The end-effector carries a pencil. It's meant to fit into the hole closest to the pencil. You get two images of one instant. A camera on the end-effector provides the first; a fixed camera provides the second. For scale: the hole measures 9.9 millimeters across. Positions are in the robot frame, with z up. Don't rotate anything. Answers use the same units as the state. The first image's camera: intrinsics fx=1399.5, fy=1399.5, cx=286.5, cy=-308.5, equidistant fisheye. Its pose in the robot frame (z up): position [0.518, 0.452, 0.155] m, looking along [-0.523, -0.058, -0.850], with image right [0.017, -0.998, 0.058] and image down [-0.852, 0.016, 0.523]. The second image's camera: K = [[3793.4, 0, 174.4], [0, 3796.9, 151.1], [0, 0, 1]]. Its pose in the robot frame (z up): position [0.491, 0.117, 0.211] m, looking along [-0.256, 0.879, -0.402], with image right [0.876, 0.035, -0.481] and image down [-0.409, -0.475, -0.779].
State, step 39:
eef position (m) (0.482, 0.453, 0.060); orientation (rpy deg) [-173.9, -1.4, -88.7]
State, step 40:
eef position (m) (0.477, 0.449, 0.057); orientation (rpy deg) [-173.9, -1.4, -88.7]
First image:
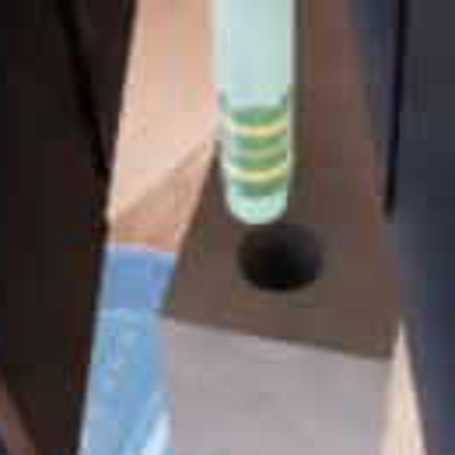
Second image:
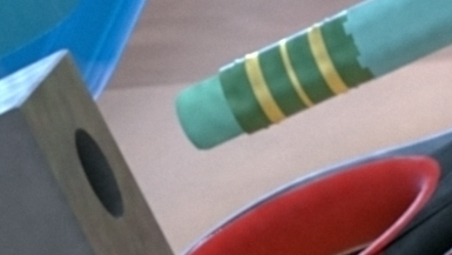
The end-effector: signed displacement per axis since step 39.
(-0.005, -0.004, -0.003)
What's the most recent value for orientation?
[-173.9, -1.4, -88.7]
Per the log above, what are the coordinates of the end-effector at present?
(0.477, 0.449, 0.057)
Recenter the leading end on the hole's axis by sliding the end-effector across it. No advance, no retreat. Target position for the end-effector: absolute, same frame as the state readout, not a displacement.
(0.477, 0.447, 0.057)
